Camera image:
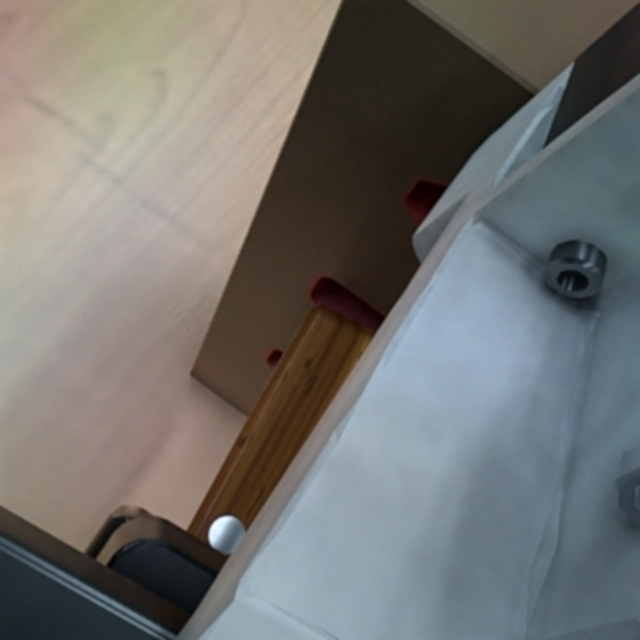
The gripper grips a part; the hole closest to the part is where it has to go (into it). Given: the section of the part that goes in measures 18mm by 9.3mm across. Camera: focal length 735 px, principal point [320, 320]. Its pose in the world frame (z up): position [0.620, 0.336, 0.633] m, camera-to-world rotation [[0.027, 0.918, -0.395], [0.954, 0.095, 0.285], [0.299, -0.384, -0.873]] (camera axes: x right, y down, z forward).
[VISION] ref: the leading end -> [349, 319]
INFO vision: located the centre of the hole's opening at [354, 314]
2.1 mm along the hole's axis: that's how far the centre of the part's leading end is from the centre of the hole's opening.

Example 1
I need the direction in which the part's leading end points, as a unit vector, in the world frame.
[-0.87, 0.47, 0.12]

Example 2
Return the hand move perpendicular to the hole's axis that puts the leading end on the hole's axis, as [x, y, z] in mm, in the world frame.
[0.2, 0.2, -0.3]

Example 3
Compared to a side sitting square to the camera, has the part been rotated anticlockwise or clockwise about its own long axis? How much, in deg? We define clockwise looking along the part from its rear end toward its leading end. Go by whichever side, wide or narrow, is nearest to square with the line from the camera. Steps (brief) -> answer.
Across its leading end, its midline runs from [319, 303] to [378, 335]
Square to the camera, that would run from [320, 303] to [378, 335]
So it's rolled about 2° anticlockwise
=> 2 degrees anticlockwise

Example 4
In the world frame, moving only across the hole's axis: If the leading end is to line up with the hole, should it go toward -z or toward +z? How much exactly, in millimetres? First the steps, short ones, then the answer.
Move to the right ≈ 0.3 mm, along [0.56, 0.82, 0.05]
Move further from the camera ≈ 0.3 mm, along [0.03, 0.04, -1.00]
z: 0.3 × 0.05 + 0.3 × -1.0 = -0.3 mm
=> 0.3 mm -z

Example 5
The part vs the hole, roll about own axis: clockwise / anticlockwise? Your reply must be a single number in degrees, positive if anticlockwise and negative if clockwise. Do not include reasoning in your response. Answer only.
+7

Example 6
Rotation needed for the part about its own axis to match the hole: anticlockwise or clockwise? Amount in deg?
7 degrees clockwise

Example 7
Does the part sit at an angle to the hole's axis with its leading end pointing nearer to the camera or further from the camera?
Nearer

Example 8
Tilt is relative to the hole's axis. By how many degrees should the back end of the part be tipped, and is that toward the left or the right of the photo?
6°, toward the left.
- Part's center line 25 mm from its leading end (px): [298, 410]
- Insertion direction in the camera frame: [0.52, -0.70, 0.49]
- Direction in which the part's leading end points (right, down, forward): [0.46, -0.80, 0.38]
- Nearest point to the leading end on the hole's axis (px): [349, 320]
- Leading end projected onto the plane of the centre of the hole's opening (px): [353, 313]
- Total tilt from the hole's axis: 9 degrees
